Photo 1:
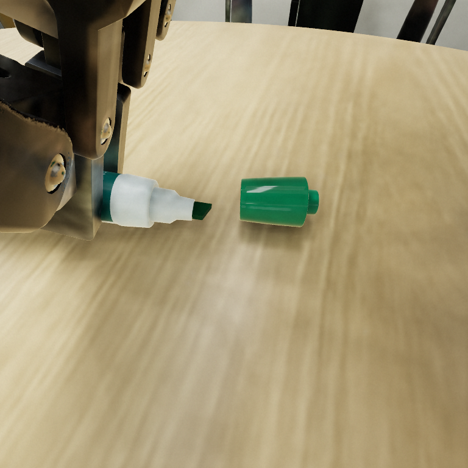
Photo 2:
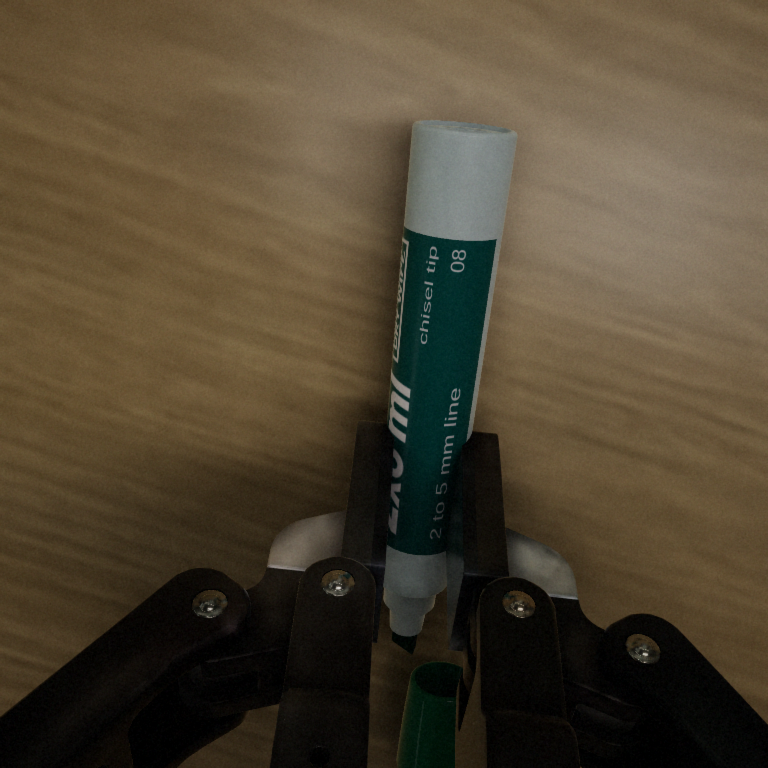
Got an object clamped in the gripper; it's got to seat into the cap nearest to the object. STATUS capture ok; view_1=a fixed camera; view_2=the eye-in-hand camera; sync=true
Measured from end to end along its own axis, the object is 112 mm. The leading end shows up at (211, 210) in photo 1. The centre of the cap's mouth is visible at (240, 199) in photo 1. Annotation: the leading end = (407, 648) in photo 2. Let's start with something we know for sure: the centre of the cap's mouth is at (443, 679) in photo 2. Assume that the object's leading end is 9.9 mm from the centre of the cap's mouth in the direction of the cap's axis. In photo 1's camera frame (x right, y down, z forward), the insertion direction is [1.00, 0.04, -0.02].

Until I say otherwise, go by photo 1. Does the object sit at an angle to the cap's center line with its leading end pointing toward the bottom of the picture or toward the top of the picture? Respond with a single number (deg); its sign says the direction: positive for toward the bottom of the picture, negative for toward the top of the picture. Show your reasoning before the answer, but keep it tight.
Leading end at (211, 210)
30 mm back along its center line: (121, 196)
If it were straight, that would be at (124, 206)
The difference has a component of 10.0 px toward the top of the picture
At about 2.98 px/mm, that's 10.0 / 2.98 = 3.4 mm
Its rear end leans asin(3.4 / 30) = 7° that way, so its leading end points toward the bottom of the picture
Final answer: 7
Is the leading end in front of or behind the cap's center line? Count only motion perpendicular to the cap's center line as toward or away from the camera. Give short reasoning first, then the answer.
Photo 1: leading end at (211, 210), cap at (240, 199)
Photo 2: leading end at (407, 648), cap at (443, 679)
Let g be the gap along the axis, d the offset away from photo 1's camera, and s the offset downward in photo 1
s ≈ 4.0 mm
In photo 1 it looks 9.8 mm out along the axis: 1.0 g = 9.8
In photo 2 it looks -8.7 mm across the axis (right is positive): 0.59 d - 0.81 s = -8.7
Solving: g = 9.8 mm, d = -9.3 mm
Final answer: in front
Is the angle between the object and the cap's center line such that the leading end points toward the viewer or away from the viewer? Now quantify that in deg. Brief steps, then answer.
Leading end at (211, 210)
30 mm back along its center line: (121, 196)
If it were straight, that would be at (124, 206)
The difference has a component of 3.7 px toward the viewer
At about 1.31 px/mm, that's 3.7 / 1.31 = 2.8 mm
Its rear end leans asin(2.8 / 30) = 5° that way, so its leading end points away from the viewer
Final answer: 5 degrees away
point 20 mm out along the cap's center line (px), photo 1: (187, 197)
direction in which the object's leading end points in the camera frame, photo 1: [0.99, 0.14, 0.09]
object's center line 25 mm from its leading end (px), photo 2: (419, 554)
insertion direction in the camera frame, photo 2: [-0.07, 0.97, 0.24]
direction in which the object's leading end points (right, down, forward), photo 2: [-0.09, 0.92, 0.38]
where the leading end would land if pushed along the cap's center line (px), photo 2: (404, 687)
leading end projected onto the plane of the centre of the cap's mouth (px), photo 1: (240, 211)
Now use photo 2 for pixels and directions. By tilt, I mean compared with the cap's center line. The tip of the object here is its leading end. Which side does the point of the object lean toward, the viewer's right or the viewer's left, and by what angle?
The viewer's left, 2°
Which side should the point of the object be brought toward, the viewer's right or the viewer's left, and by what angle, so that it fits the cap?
The viewer's right, 2°
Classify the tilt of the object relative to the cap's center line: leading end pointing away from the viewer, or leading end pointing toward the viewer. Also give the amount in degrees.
8 degrees away
